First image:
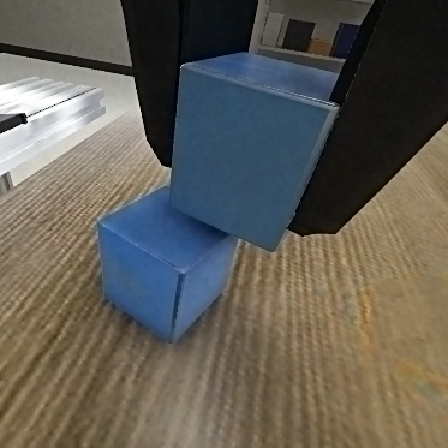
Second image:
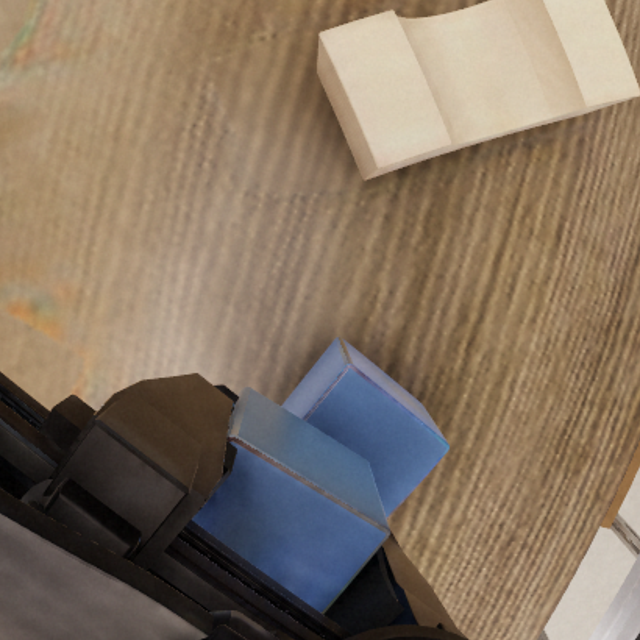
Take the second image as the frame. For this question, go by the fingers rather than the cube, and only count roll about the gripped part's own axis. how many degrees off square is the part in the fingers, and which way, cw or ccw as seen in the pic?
7° ccw
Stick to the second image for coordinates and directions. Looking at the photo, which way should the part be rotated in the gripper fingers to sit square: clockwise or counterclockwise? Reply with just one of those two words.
clockwise
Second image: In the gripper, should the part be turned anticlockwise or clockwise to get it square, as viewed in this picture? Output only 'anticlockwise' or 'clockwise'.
clockwise
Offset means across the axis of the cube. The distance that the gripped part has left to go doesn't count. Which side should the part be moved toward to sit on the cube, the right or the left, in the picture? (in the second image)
right
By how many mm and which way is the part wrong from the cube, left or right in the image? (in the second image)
18.4 mm left
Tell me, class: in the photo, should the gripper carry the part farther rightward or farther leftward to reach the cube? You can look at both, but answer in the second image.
It should carry it farther rightward.
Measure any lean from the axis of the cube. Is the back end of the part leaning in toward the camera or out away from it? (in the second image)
toward
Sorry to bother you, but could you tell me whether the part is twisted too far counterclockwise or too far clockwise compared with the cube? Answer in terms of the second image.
Counterclockwise
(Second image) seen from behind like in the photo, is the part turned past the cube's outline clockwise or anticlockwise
anticlockwise
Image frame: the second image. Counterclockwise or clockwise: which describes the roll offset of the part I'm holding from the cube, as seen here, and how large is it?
Counterclockwise, 5°.
